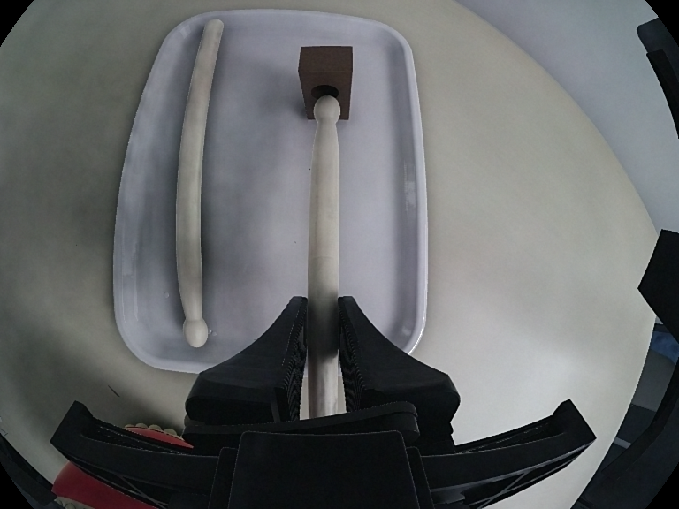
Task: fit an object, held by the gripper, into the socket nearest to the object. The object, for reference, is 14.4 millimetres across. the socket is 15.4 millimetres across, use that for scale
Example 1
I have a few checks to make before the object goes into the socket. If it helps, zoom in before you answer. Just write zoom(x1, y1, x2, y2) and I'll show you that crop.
zoom(300, 20, 440, 160)
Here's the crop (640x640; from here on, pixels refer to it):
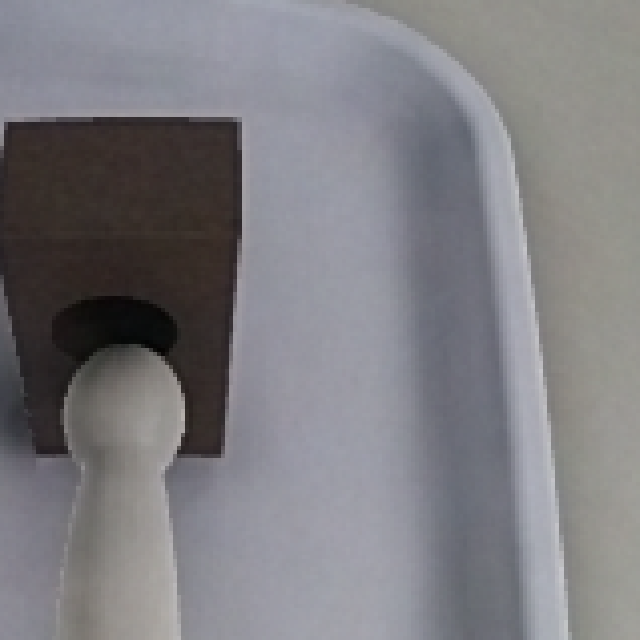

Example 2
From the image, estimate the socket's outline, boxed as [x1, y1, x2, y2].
[50, 295, 178, 367]

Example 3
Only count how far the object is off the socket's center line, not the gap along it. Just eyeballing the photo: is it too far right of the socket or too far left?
It's too far right.

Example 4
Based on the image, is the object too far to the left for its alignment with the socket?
No

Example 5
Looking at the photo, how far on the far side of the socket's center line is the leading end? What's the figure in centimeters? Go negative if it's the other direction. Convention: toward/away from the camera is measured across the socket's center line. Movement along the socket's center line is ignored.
0.32

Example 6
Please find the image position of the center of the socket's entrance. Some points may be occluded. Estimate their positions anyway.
(114, 333)

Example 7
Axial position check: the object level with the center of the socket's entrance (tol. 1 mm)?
Yes

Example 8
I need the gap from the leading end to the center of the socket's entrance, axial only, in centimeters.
0.08 cm

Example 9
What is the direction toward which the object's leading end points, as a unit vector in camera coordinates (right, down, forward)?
[0.01, -1.00, 0.10]

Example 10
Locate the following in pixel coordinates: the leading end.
(126, 353)

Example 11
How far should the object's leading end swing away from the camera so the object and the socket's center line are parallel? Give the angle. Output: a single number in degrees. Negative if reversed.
-4

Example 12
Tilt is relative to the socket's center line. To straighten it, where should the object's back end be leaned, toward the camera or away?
It should be leaned away from the camera.

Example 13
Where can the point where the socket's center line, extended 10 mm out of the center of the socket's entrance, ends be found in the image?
(111, 399)

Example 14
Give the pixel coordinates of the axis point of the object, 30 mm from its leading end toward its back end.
(119, 559)

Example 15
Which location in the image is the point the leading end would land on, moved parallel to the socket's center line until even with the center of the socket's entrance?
(126, 348)
